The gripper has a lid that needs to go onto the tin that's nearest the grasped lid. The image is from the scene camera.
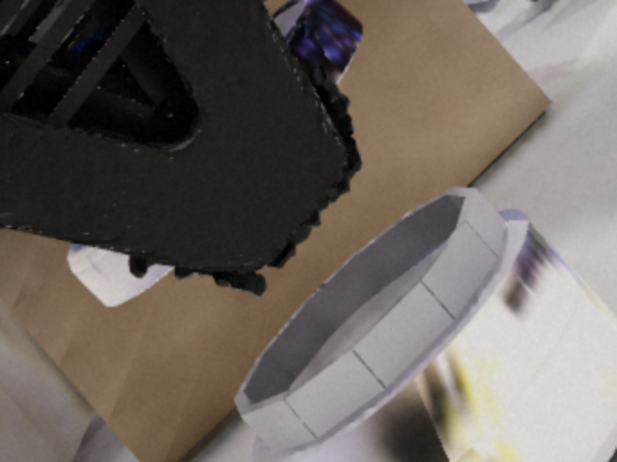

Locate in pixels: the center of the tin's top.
(353, 293)
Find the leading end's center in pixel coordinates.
(235, 160)
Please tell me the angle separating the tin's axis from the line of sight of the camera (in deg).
79 degrees
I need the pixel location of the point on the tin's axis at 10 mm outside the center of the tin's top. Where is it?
(293, 224)
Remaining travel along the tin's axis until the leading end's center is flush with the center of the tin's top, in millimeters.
19.5 mm
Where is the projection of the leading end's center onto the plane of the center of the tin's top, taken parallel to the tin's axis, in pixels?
(351, 294)
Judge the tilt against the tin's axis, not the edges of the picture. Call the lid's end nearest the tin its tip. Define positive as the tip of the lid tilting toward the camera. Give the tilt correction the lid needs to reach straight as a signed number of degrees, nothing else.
6
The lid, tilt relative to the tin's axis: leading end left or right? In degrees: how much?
right, 6 degrees
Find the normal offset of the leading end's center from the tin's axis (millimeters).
0.7 mm
